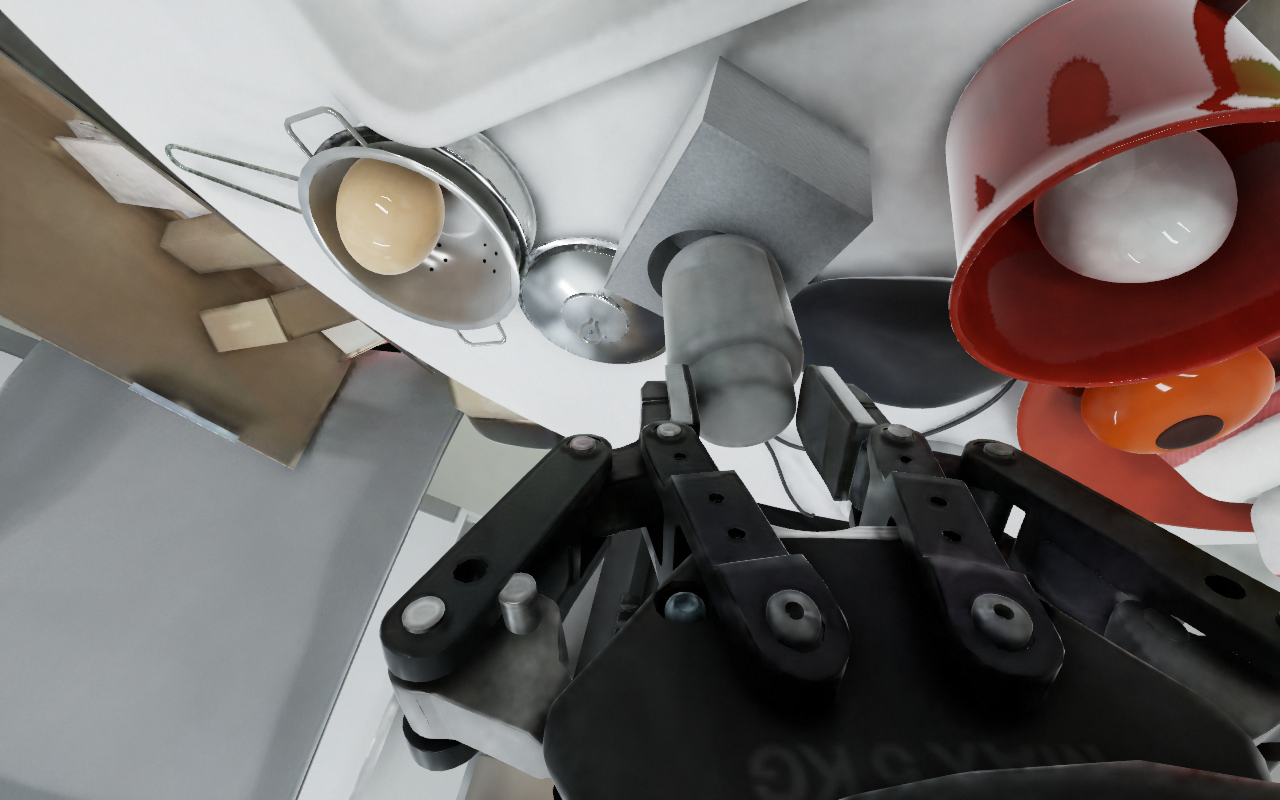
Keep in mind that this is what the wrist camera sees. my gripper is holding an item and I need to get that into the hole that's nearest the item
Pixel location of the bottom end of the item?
(719, 282)

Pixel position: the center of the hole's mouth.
(704, 275)

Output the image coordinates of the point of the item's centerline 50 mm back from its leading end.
(735, 366)

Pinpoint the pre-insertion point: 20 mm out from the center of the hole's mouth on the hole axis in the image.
(697, 311)

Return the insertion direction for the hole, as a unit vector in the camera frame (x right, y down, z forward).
[0.20, -0.80, 0.57]

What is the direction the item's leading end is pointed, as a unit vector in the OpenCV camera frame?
[0.00, -0.69, 0.73]

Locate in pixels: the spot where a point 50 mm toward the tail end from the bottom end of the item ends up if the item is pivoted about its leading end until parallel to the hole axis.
(701, 385)

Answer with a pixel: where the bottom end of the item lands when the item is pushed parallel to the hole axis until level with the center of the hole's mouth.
(721, 272)

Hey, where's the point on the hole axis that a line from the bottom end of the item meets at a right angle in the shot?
(702, 285)

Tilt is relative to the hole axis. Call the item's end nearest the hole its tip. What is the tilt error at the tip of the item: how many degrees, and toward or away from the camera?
12.0° away from the camera

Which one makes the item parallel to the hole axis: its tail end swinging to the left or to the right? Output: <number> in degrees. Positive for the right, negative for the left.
-10.8

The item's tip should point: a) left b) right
b

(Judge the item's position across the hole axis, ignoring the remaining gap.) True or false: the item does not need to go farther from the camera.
False

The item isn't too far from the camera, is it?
No, it isn't.
